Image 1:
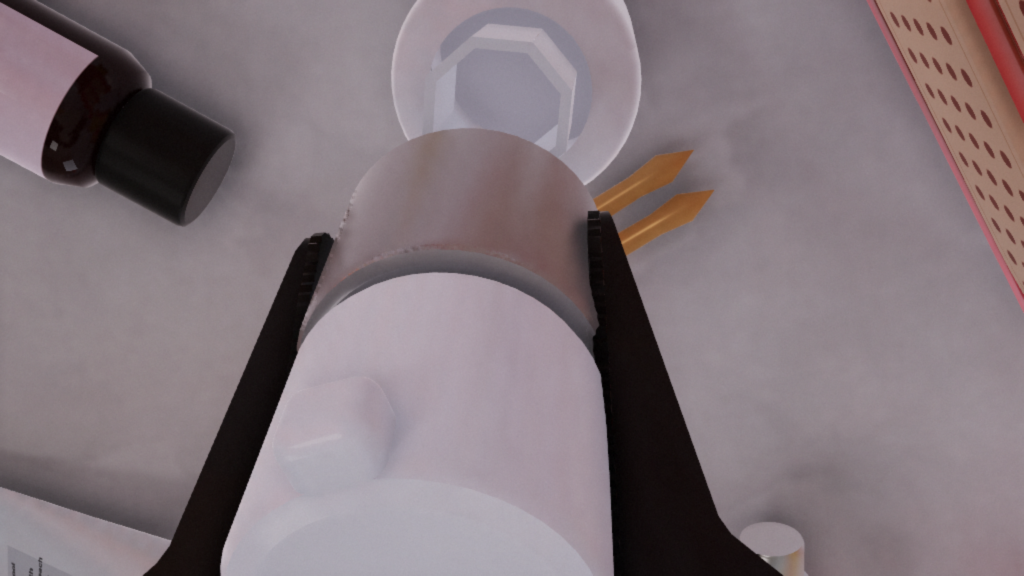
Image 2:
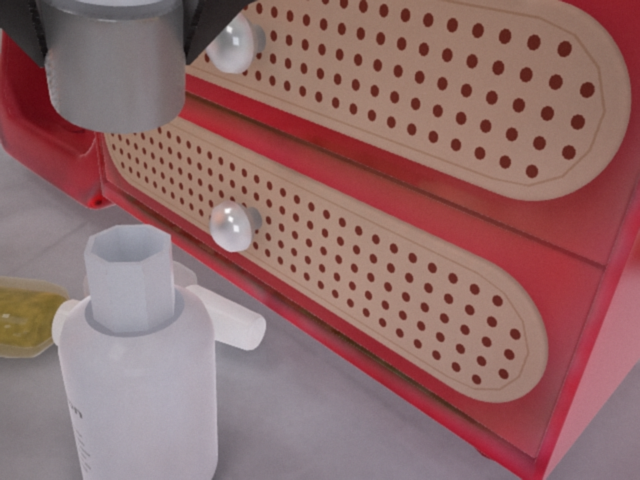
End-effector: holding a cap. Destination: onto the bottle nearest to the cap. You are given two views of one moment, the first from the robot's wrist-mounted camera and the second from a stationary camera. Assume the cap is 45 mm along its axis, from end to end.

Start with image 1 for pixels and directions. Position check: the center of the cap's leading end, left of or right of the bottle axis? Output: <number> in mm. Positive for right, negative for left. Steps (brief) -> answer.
Leading end at (474, 242), bottle at (496, 114)
Gap along the axis ≈ 36.2 mm
Pushed straight on, it lands at (509, 161)
Its miss has a component of 13.4 px right
Scale that way ≈ 7.7 px/mm
Offset = 13.4 / 7.7 = 1.7 mm
So: 1.7

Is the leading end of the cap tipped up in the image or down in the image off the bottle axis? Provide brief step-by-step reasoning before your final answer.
Leading end at (474, 242)
30 mm back along its center line: (440, 454)
If it were straight, that would be at (419, 369)
The difference has a component of 89.9 px down in the image
At about 12.85 px/mm, that's 89.9 / 12.85 = 7.0 mm
Its tail end leans asin(7.0 / 30) = 13° that way, so its leading end points up in the image
So: up

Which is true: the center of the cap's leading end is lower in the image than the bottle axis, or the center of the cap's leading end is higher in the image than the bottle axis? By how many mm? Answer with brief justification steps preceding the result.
Leading end at (474, 242), bottle at (496, 114)
Gap along the axis ≈ 36.2 mm
Pushed straight on, it lands at (509, 161)
Its miss has a component of 47.5 px down in the image
Scale that way ≈ 7.67 px/mm
Offset = 47.5 / 7.67 = 6.2 mm
So: lower, 6.2 mm
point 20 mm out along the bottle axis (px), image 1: (476, 145)
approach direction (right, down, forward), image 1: [0.09, -0.33, 0.94]
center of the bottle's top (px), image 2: (128, 243)
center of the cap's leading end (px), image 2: (120, 100)
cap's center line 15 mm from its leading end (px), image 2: (114, 27)
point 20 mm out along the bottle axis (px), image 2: (120, 165)
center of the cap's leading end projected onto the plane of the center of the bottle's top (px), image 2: (136, 257)
